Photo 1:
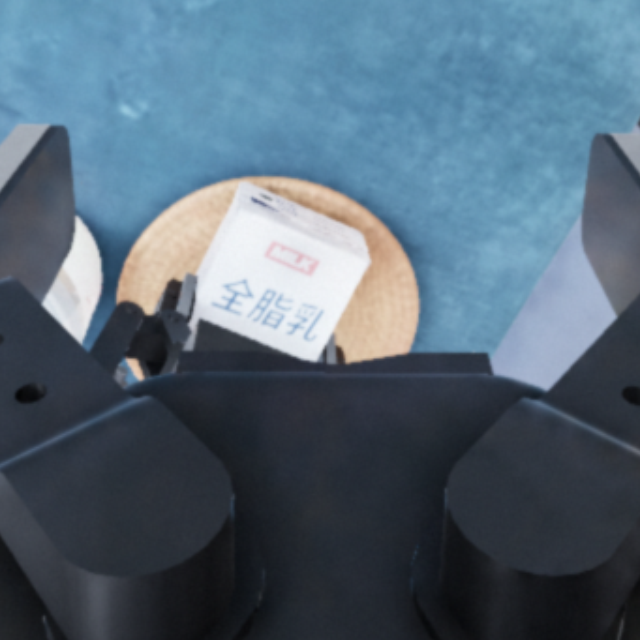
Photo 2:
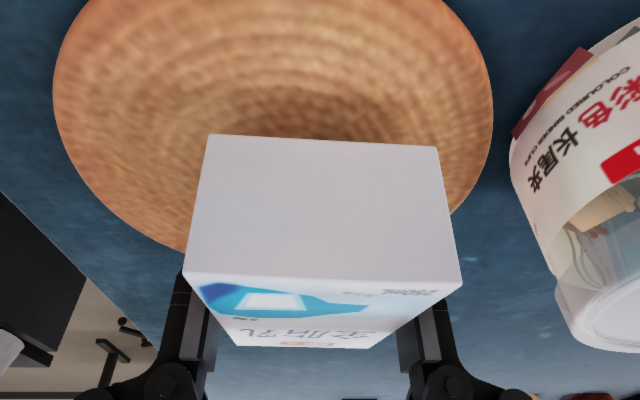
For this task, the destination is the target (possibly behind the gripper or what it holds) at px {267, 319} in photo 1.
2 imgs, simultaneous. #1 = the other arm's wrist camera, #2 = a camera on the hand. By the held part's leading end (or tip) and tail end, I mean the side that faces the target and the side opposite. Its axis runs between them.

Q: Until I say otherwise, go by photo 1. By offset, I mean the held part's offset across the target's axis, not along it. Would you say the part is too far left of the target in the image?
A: Yes

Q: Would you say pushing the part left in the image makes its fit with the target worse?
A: Yes

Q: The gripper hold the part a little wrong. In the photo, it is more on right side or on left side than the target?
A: Left side

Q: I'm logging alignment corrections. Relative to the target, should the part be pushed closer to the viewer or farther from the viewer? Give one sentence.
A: It should be pushed farther from the viewer.

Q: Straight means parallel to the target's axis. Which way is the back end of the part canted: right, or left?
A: It's canted right.

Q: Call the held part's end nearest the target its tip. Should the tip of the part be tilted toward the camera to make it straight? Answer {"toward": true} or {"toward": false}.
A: {"toward": true}

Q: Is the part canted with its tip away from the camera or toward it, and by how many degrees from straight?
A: Tip away from the camera, 8°

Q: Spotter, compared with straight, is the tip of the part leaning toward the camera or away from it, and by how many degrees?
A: Away from the camera, 8°
